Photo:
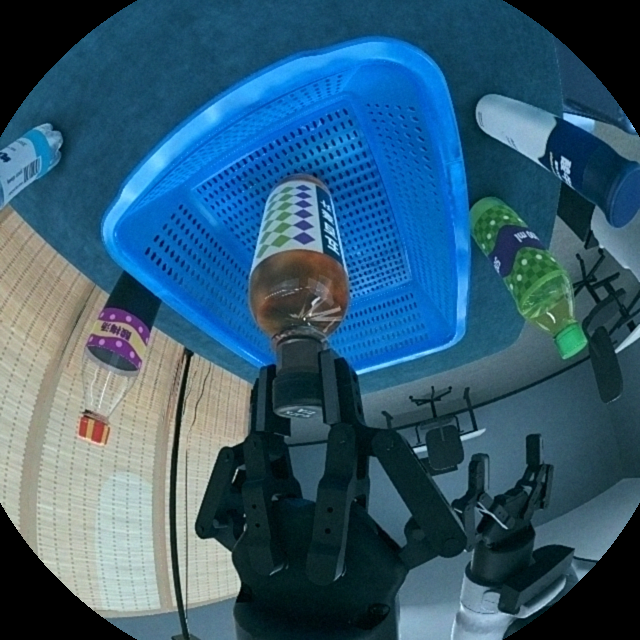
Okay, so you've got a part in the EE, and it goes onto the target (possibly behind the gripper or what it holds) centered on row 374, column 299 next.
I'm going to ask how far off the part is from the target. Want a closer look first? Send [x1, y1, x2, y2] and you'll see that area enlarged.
[240, 320, 340, 420]
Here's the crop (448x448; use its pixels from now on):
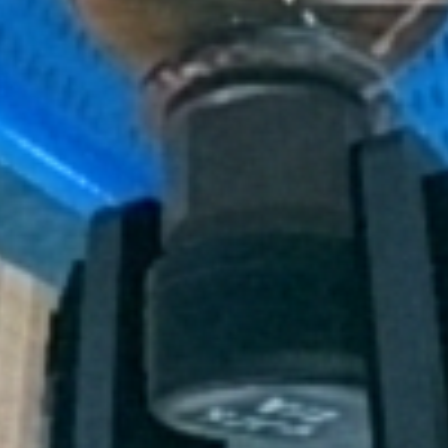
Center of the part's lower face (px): (276, 280)
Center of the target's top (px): (268, 245)
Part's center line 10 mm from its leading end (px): (278, 362)
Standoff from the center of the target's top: 3.0 mm
